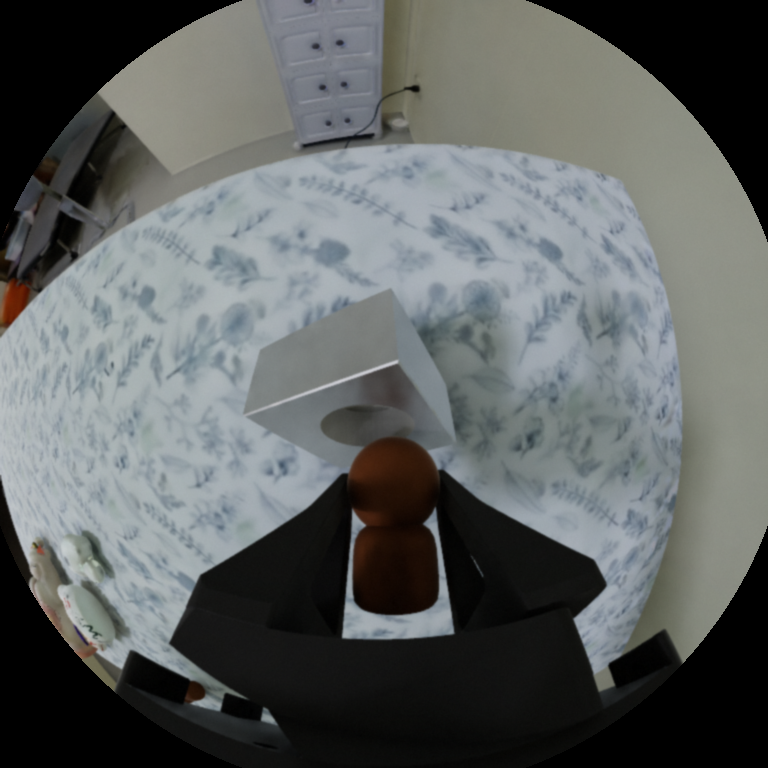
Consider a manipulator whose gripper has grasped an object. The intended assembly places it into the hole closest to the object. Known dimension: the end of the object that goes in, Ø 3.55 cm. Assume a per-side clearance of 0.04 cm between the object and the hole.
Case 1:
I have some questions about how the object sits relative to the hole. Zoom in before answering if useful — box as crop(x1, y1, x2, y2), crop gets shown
crop(220, 330, 530, 640)
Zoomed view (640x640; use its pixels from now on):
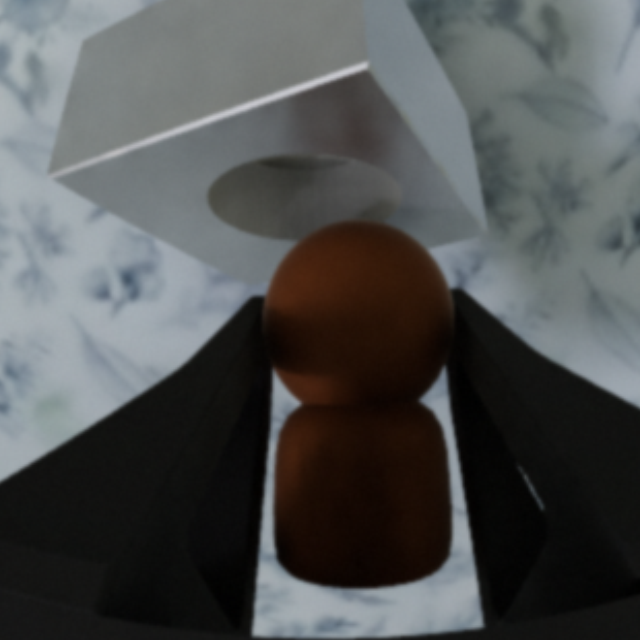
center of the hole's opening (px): (304, 203)
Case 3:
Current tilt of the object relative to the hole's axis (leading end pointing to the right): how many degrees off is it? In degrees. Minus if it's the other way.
+1.4
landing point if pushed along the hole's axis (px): (355, 216)
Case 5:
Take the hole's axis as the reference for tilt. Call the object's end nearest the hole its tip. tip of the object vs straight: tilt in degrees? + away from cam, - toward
-7.8°
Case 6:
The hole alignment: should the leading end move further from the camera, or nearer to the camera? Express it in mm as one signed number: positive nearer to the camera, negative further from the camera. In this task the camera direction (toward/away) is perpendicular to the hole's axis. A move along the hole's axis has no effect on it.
+6.8
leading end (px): (355, 222)
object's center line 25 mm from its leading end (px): (359, 350)
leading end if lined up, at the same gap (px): (304, 209)
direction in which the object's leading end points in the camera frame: [-0.02, -0.89, 0.46]
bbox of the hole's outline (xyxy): [207, 153, 401, 240]
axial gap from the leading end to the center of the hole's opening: 1.3 mm
